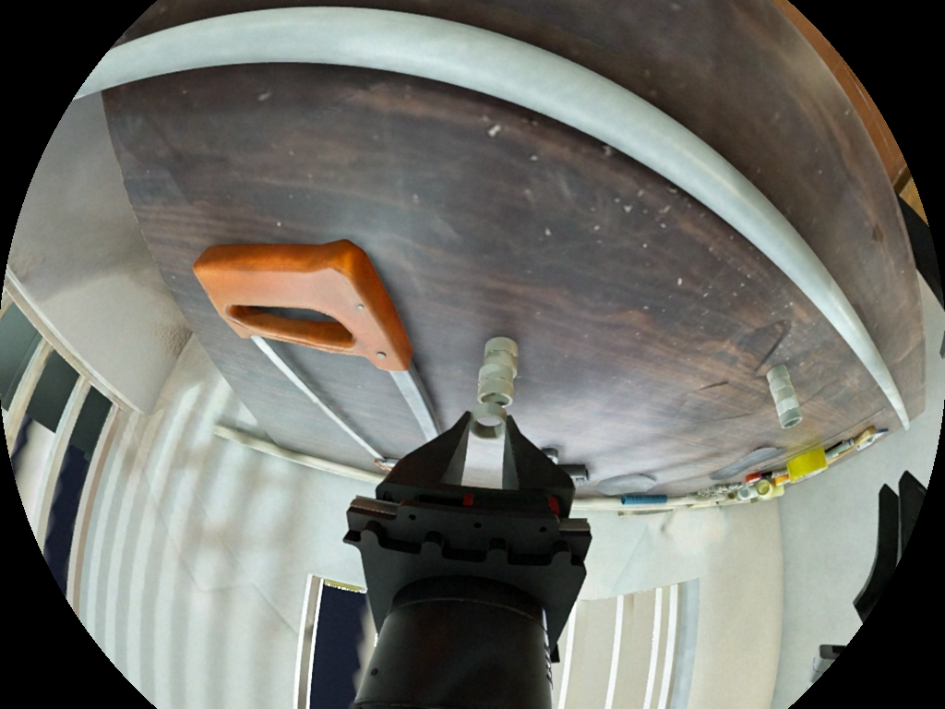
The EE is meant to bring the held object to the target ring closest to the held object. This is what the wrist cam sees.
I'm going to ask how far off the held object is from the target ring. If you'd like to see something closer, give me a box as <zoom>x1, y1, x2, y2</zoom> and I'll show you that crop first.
<zoom>440, 350, 540, 450</zoom>
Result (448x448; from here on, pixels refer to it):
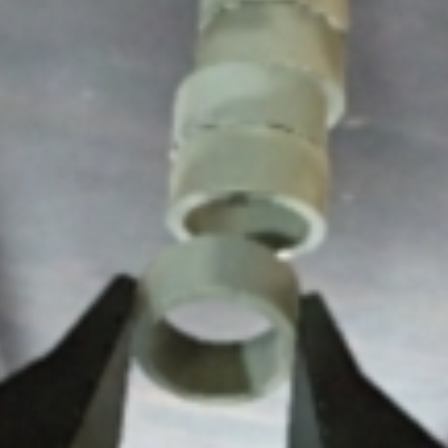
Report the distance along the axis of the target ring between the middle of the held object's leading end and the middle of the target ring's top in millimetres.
10 mm
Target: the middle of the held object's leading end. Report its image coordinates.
[220, 294]
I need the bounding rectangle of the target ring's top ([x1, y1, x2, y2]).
[168, 189, 326, 262]
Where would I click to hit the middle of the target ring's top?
[246, 227]
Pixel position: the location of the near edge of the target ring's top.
[250, 189]
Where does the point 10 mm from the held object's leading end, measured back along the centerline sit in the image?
[215, 348]
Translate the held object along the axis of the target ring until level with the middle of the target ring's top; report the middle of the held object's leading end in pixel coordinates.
[225, 226]
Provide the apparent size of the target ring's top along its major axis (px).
158
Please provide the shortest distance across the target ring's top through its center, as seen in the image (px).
72
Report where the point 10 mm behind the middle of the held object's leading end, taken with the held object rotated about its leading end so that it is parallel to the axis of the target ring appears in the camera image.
[215, 365]
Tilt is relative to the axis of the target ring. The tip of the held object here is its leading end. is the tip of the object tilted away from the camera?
yes
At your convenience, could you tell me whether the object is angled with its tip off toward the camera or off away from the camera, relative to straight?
Away
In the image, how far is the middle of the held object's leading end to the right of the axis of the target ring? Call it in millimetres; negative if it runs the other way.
-3
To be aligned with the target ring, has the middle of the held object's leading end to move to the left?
No
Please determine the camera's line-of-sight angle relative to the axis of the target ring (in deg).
63
